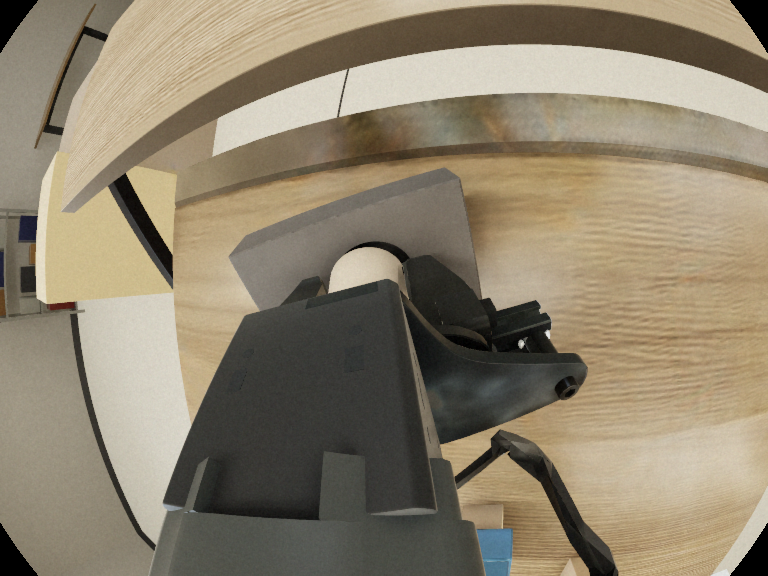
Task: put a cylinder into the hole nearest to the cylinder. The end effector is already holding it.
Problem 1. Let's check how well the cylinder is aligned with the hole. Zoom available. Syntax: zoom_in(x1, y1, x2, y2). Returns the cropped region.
zoom_in(280, 200, 460, 380)
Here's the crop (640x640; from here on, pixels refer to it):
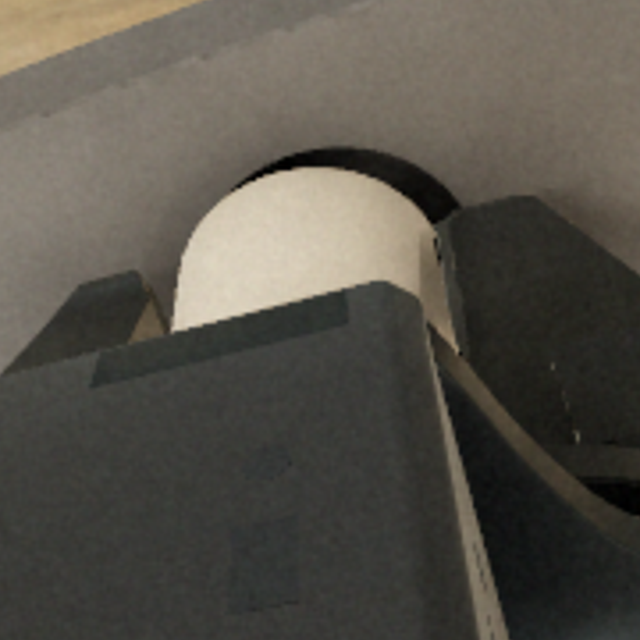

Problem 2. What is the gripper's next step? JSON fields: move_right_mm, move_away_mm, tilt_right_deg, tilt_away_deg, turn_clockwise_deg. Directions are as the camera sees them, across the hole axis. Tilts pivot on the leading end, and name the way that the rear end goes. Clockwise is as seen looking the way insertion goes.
{"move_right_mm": 2.8, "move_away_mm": 0.2, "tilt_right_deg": 0, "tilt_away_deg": -1, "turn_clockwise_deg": 0}

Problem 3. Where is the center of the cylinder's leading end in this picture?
(313, 285)

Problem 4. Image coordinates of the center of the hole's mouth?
(337, 276)

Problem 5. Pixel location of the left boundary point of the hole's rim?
(194, 286)

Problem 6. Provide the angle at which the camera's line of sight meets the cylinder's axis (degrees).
31 degrees

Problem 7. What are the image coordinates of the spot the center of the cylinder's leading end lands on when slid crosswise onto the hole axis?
(337, 285)

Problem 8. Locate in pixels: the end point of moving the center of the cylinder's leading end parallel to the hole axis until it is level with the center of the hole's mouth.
(312, 277)
